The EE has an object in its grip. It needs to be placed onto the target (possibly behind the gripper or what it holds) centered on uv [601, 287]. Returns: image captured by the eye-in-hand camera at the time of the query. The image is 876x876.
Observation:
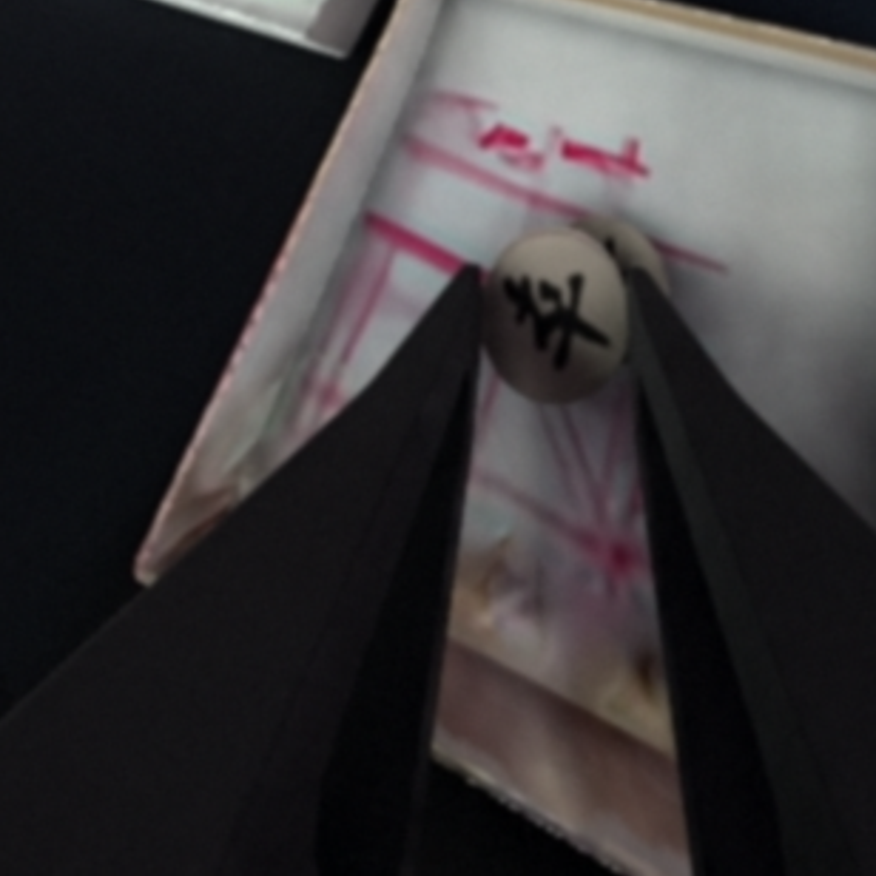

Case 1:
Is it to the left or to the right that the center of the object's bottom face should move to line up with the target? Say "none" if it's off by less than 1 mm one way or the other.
right
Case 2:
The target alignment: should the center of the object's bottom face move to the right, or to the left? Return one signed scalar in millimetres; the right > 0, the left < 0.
8.8
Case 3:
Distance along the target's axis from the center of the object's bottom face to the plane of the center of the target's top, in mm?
Unclear from nearly end-on: roughly 0 to 13 mm. A side view would help.
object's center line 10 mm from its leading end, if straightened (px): [550, 302]
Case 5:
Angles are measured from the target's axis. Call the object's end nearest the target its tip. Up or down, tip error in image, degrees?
Up 11°
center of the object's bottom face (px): [554, 301]
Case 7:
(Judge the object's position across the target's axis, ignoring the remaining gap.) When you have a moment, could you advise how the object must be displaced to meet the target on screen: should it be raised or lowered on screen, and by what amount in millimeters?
Raised, 2.2 mm
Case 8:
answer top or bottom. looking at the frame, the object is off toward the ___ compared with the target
bottom
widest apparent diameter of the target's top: 154 px
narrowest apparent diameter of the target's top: 133 px
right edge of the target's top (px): [668, 287]
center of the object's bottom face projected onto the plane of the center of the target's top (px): [556, 300]
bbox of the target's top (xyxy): [534, 215, 668, 368]
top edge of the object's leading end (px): [553, 225]
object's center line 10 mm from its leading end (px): [554, 315]
